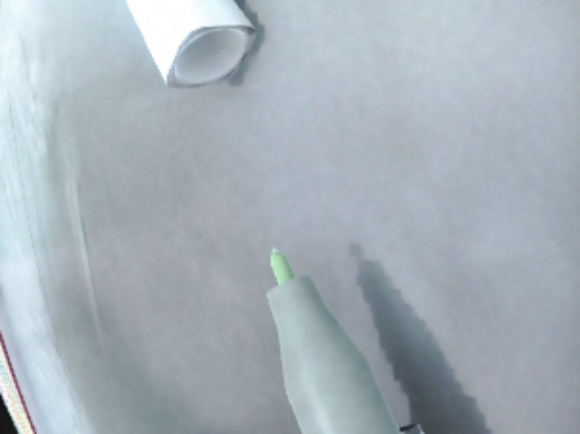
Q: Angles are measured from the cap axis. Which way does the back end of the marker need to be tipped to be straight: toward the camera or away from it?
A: The back end needs to be tipped away from the camera.
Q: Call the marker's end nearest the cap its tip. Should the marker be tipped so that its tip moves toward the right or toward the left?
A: Its tip should move toward the left.
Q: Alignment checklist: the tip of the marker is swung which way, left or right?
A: right
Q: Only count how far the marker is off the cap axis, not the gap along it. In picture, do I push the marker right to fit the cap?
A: Yes
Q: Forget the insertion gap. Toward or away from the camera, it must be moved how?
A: Away from the camera
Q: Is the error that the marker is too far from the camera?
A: No
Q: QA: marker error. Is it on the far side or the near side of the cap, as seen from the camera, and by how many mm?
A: Near side, 3 mm
